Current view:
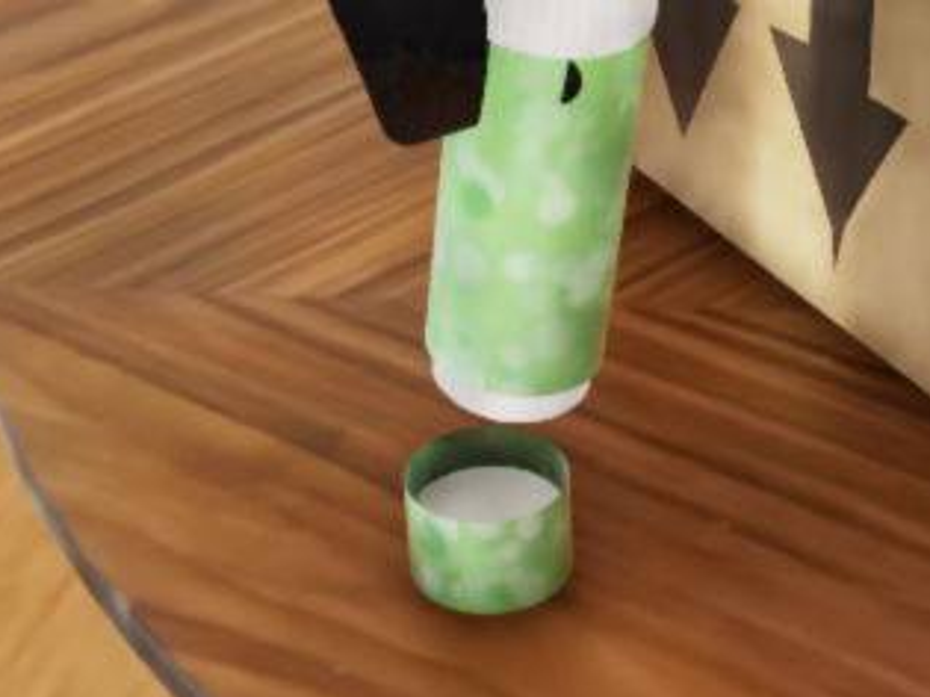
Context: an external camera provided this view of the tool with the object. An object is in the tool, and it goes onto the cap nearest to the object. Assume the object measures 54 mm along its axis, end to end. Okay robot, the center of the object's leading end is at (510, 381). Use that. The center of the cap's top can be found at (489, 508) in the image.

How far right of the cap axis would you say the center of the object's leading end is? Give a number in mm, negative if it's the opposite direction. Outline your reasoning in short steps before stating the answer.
Bottom at (510, 381), cap at (489, 508)
Gap along the axis ≈ 22.2 mm
Pushed straight on, it lands at (518, 551)
Its miss has a component of 26.8 px right
Scale that way ≈ 9.11 px/mm
Offset = 26.8 / 9.11 = 2.9 mm
So: 2.9
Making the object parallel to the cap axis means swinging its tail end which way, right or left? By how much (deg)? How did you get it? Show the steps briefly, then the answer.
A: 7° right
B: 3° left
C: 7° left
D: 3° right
Bottom at (510, 381)
30 mm back along its center line: (538, 126)
If it were straight, that would be at (497, 122)
The difference has a component of 40.4 px right
At about 10.46 px/mm, that's 40.4 / 10.46 = 3.9 mm
Its tail end leans asin(3.9 / 30) = 7° that way, so its bottom points left
So: C
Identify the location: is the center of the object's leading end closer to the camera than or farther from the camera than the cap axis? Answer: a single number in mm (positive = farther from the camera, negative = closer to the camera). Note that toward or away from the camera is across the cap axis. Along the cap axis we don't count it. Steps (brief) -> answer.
Bottom at (510, 381), cap at (489, 508)
Gap along the axis ≈ 22.2 mm
Pushed straight on, it lands at (518, 551)
Its miss has a component of 44.3 px closer to the camera
Scale that way ≈ 5.58 px/mm
Offset = 44.3 / 5.58 = 7.9 mm
So: -7.9
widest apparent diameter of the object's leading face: 157 px
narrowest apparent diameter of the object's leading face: 91 px
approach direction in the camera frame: [0.05, 0.75, 0.66]
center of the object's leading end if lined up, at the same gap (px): (479, 340)
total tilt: 8°
